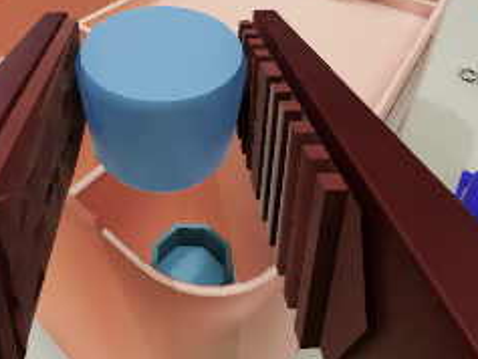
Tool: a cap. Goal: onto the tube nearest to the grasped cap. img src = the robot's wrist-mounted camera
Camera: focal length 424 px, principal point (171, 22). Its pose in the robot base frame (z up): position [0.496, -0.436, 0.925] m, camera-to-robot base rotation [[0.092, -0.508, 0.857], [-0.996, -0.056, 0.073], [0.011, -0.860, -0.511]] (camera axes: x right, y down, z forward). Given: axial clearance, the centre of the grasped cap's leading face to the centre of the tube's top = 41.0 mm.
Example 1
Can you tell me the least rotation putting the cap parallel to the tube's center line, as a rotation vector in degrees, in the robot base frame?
[0, 1, 0]

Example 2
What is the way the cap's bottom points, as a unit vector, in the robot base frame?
[0.03, 0.00, -1.00]

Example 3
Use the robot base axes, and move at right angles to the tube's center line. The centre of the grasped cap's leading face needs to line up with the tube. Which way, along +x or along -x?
+x

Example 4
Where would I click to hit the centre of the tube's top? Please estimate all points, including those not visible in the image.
(192, 260)

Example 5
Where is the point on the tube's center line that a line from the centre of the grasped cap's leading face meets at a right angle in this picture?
(200, 136)

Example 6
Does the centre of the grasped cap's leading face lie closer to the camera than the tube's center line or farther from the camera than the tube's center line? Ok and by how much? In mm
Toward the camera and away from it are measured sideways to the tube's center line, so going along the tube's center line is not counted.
closer, 0.7 mm

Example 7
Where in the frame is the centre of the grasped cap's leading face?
(162, 137)

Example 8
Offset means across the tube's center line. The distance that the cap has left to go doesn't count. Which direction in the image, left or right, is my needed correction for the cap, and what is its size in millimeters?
Right, 7.1 mm

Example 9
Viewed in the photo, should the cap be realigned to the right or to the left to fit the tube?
Right

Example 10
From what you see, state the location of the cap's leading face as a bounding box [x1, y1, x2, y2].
[94, 92, 230, 196]

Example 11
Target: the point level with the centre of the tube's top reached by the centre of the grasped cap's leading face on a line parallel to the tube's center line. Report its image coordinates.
(162, 261)

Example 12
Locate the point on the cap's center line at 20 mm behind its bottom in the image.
(161, 51)

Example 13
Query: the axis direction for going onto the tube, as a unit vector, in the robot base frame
[0.00, 0.00, -1.00]

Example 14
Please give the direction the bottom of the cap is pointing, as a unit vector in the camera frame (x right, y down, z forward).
[-0.01, 0.85, 0.53]
